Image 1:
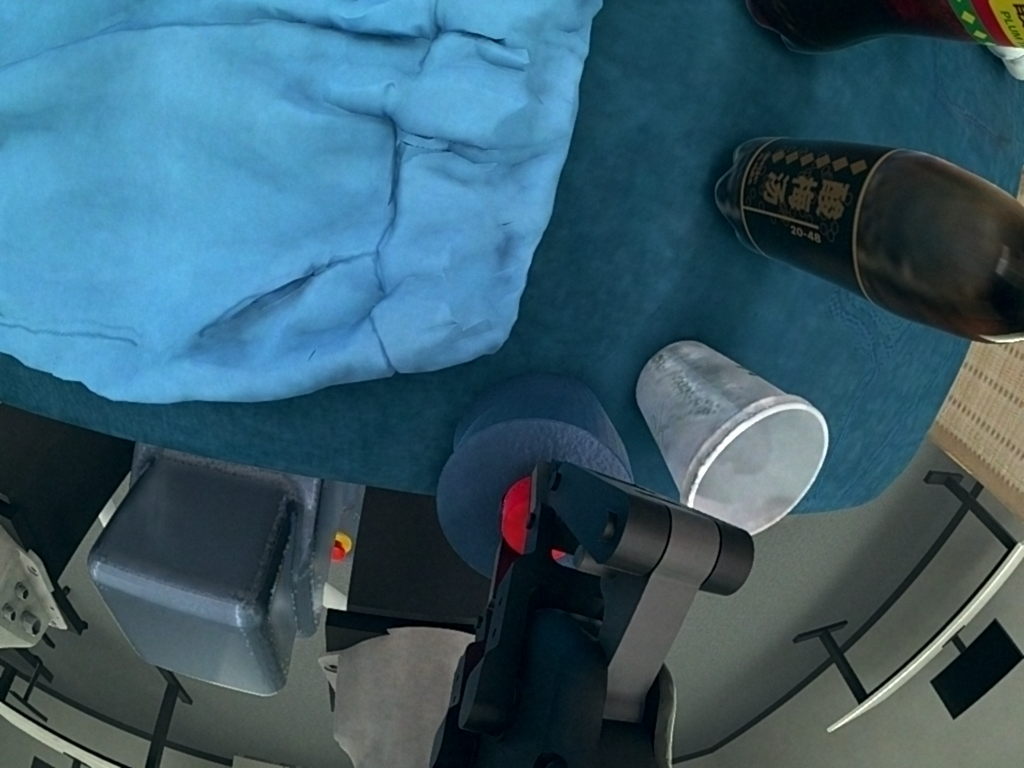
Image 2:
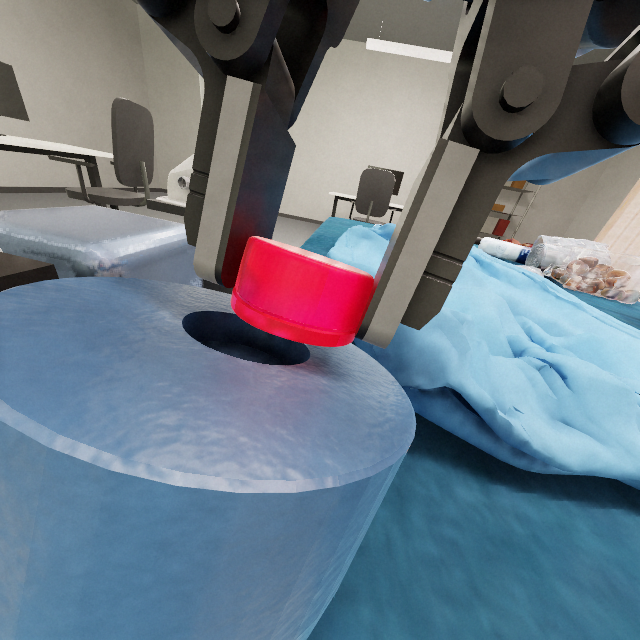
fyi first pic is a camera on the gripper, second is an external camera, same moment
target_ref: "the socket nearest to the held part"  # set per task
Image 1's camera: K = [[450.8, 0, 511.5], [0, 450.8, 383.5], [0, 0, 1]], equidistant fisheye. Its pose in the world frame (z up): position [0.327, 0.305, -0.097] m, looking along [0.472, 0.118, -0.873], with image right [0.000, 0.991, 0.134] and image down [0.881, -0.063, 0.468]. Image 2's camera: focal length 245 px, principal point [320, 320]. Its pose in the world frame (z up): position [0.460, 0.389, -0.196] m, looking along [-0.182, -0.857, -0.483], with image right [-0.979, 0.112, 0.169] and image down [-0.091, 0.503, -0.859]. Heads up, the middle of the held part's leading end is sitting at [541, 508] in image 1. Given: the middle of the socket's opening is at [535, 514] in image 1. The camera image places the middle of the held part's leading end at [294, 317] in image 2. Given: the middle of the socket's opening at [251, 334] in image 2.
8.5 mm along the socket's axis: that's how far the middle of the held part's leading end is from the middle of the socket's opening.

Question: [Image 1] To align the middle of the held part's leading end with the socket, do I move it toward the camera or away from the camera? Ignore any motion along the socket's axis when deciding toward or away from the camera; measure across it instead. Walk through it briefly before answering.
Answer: Image 1: leading end at [541, 508], socket at [535, 514]
Image 2: leading end at [294, 317], socket at [251, 334]
Let g be the gap along the axis, d the offset away from image 1's camera, and s the offset to the right in image 1
s ≈ 2.1 mm
In image 1 it looks -3.1 mm out along the axis: 0.53 g + 0.85 d - 0.01 s = -3.1
In image 2 it looks 7.1 mm out along the axis: 0.95 g + 0.03 d - 0.32 s = 7.1
Solving: g = 8.5 mm, d = -8.9 mm
Answer: away
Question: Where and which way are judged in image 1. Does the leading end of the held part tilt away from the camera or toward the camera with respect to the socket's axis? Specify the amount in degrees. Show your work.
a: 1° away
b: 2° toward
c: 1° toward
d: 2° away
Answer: Leading end at [541, 508]
10 mm back along its center line: [541, 522]
If it were straight, that would be at [539, 521]
The difference has a component of 0.6 px away from the camera
At about 2.15 px/mm, that's 0.6 / 2.15 = 0.3 mm
Its rear end leans asin(0.3 / 10) = 2° that way, so its leading end points toward the camera
Answer: b
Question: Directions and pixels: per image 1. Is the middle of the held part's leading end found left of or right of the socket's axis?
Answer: right
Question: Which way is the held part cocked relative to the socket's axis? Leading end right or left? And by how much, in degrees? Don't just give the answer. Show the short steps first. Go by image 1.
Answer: Leading end at [541, 508]
10 mm back along its center line: [541, 522]
If it were straight, that would be at [539, 521]
The difference has a component of 2.3 px right
At about 2.6 px/mm, that's 2.3 / 2.6 = 0.9 mm
Its rear end leans asin(0.9 / 10) = 5° that way, so its leading end points left
Answer: left, 5°
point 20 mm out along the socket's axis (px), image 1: [530, 541]
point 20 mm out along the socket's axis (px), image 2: [275, 261]
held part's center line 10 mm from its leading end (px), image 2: [306, 280]
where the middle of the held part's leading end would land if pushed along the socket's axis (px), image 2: [283, 347]
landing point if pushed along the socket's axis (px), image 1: [543, 497]
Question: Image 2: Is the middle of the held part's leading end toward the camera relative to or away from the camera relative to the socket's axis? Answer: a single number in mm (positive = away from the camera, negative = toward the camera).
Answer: -2.3
